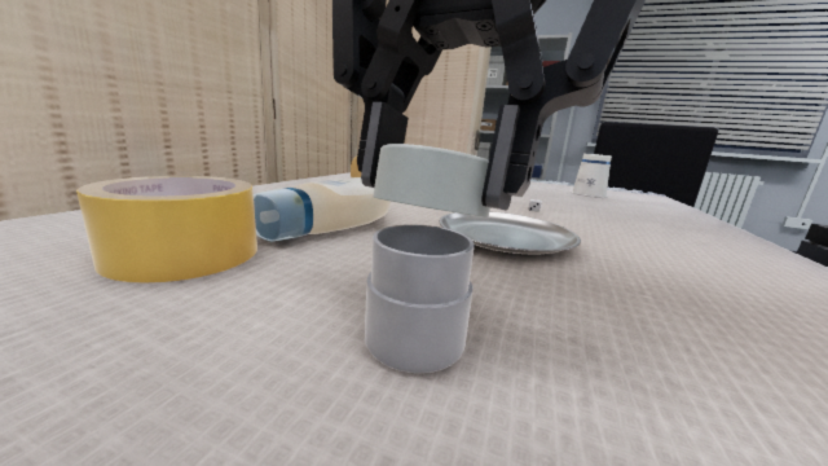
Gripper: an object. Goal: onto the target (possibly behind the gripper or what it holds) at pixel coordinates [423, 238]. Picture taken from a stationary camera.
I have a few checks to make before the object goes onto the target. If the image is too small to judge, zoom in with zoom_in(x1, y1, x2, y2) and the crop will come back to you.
zoom_in(280, 90, 490, 300)
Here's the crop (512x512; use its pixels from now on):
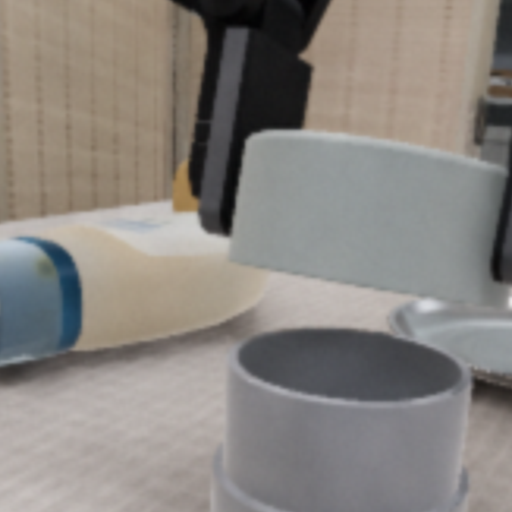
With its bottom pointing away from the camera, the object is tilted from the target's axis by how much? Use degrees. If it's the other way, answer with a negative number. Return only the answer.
-11
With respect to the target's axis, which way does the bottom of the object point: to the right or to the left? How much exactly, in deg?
left, 5°
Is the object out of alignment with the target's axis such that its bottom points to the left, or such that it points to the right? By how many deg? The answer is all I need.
left, 5°
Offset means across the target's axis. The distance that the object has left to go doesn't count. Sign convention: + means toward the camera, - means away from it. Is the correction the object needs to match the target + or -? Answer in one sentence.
The correction is +.
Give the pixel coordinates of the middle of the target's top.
(349, 360)
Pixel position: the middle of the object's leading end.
(366, 285)
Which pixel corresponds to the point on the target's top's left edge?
(227, 349)
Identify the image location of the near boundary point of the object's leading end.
(370, 288)
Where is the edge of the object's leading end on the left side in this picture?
(228, 261)
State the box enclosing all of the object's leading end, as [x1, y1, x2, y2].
[226, 261, 507, 310]
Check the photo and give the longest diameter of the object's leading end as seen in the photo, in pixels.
284 px
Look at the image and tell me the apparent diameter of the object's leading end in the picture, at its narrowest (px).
6 px
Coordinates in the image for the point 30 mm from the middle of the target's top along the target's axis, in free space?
(363, 194)
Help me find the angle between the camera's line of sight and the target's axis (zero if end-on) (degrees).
72°
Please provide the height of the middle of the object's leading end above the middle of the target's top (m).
0.013 m
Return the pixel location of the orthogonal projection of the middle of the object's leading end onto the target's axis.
(355, 289)
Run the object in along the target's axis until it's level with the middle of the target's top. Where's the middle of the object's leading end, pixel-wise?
(360, 354)
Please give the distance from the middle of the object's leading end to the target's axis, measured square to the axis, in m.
0.005 m
